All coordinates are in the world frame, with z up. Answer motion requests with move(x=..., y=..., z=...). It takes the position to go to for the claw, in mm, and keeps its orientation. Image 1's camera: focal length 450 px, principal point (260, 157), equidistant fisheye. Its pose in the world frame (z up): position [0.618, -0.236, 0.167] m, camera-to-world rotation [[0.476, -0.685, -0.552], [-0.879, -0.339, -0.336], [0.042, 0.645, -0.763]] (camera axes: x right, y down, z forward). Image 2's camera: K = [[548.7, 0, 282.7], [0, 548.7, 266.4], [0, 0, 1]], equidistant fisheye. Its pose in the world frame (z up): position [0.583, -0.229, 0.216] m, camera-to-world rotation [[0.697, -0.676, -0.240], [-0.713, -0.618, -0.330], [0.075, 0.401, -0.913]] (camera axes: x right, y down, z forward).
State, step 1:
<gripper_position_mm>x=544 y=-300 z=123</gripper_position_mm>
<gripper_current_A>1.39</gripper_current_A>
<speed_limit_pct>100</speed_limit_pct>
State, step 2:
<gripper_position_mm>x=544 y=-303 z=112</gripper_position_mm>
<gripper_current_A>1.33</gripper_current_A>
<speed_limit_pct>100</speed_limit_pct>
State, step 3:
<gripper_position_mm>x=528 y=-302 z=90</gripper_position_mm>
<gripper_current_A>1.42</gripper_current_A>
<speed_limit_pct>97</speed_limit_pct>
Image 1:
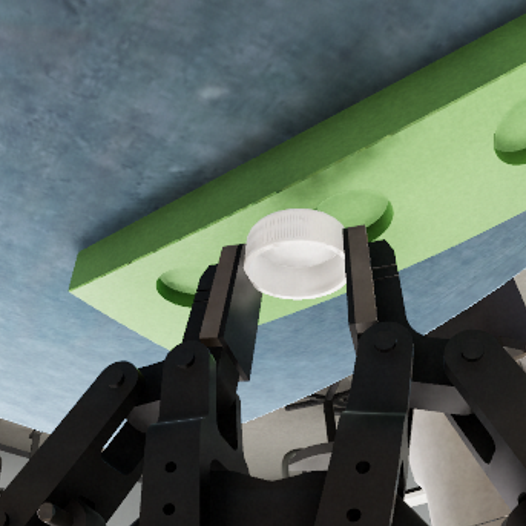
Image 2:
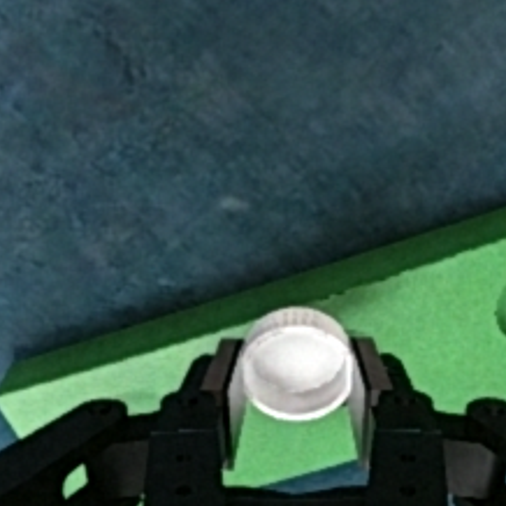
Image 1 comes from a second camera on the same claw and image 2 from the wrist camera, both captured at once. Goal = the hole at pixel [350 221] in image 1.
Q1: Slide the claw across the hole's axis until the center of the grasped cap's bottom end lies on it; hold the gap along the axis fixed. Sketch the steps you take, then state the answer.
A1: Now at x=528 y=-302 z=90
Move by x=-3 y=-28 z=0
x: 528 - 3 = 525
y: -302 - 28 = -330
z: 90 + 0 = 90
Answer: move(x=525, y=-330, z=90)
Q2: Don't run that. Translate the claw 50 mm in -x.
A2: move(x=478, y=-302, z=90)
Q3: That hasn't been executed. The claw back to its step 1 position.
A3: move(x=544, y=-300, z=123)
